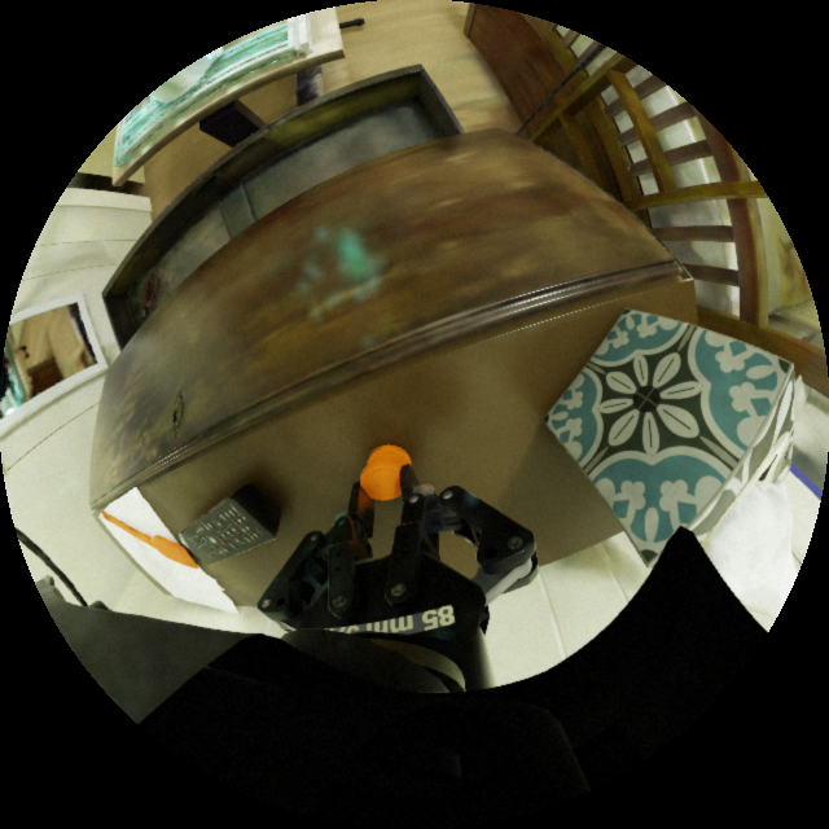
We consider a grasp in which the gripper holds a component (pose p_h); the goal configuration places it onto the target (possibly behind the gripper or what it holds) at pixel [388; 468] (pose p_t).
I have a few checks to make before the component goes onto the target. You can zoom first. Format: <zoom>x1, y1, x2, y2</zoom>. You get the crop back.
<zoom>320, 390, 450, 520</zoom>
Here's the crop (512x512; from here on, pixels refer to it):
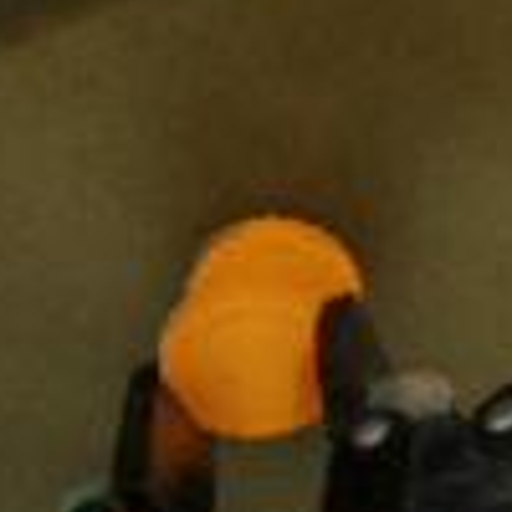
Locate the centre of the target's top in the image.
[272, 309]
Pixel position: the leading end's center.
[252, 348]
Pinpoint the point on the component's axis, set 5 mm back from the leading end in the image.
[253, 367]
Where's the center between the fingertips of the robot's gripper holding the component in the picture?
[265, 372]
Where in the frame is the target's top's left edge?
[185, 295]
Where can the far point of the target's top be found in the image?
[262, 376]
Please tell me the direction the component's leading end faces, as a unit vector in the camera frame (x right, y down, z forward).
[-0.12, -0.49, 0.86]
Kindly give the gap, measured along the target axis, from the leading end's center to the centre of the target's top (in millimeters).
12 mm
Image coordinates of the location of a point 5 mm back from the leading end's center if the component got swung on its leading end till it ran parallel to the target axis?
[249, 365]
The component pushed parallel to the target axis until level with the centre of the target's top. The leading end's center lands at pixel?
[259, 306]
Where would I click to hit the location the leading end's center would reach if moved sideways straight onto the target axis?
[266, 351]
